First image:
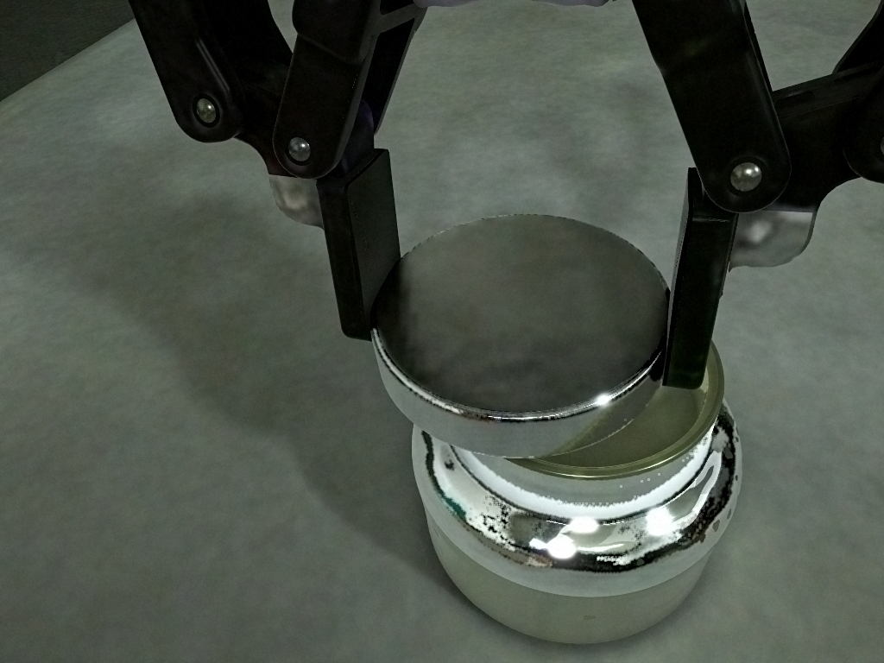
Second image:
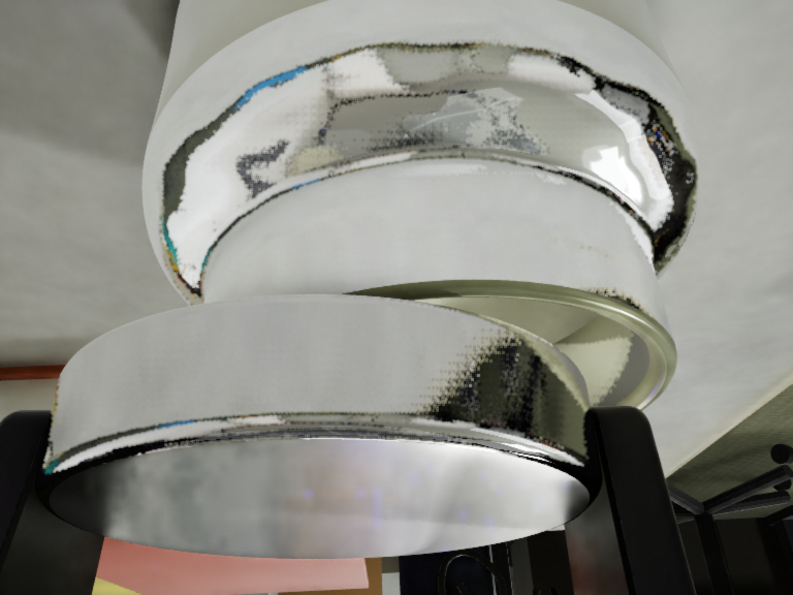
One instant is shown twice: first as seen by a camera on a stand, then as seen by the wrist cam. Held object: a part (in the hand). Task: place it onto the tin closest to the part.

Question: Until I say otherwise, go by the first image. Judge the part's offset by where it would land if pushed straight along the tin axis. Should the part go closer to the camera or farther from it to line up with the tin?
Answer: Closer
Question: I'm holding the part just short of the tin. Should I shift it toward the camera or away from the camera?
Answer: I should shift it toward the camera.
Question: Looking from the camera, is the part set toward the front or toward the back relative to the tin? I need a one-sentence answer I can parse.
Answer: It is set toward the back.
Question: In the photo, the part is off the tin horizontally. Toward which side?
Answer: The left side
